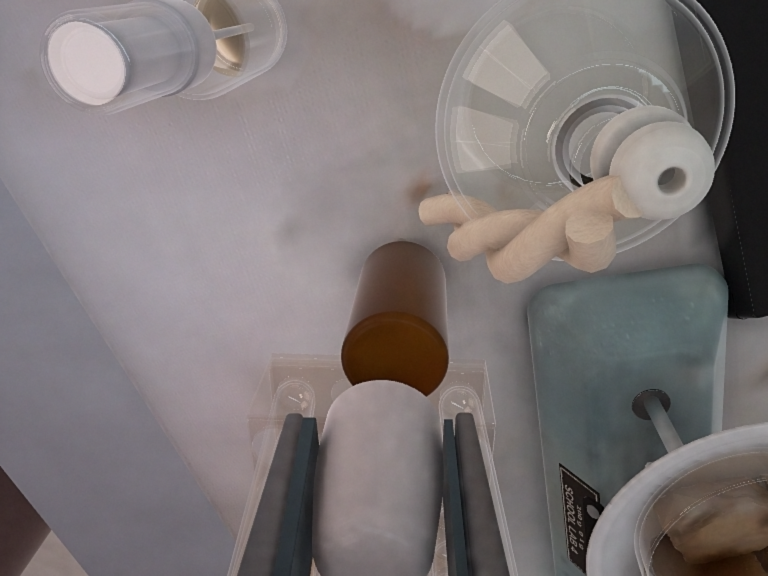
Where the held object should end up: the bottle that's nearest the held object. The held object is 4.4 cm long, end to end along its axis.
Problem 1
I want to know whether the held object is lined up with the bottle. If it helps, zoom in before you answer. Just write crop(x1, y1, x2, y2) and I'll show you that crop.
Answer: crop(130, 116, 590, 576)
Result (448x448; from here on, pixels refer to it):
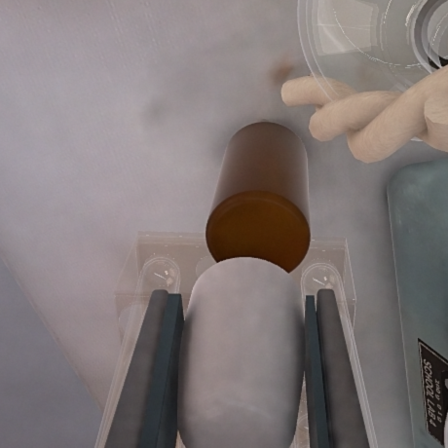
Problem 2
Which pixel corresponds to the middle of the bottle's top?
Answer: [258, 242]
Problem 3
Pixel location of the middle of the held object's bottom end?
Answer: [246, 303]
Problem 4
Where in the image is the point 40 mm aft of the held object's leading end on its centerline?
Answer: [236, 427]
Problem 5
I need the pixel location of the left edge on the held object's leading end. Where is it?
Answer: [190, 299]
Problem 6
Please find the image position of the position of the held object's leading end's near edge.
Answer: [250, 256]
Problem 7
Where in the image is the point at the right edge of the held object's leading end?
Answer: [302, 308]
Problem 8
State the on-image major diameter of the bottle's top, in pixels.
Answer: 100 px
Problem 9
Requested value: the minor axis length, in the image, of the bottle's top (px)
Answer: 85 px
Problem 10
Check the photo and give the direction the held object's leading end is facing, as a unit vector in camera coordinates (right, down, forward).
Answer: [0.05, -0.42, 0.90]
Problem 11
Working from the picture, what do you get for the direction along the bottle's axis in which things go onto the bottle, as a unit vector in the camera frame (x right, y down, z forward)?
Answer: [0.06, -0.44, 0.90]
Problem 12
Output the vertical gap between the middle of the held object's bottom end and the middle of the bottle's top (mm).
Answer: 25.2 mm
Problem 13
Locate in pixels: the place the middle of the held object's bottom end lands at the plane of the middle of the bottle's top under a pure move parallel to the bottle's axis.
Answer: [251, 250]
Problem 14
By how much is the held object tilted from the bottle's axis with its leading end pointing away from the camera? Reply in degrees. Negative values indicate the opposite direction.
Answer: 1
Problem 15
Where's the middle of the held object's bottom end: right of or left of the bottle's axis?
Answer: left
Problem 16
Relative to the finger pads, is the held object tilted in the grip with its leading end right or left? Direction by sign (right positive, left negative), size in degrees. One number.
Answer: 2
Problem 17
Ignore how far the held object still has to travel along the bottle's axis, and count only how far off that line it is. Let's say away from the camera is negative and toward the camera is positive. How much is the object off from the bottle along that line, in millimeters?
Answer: -3.0 mm
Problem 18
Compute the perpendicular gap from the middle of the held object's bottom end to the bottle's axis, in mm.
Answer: 3.5 mm
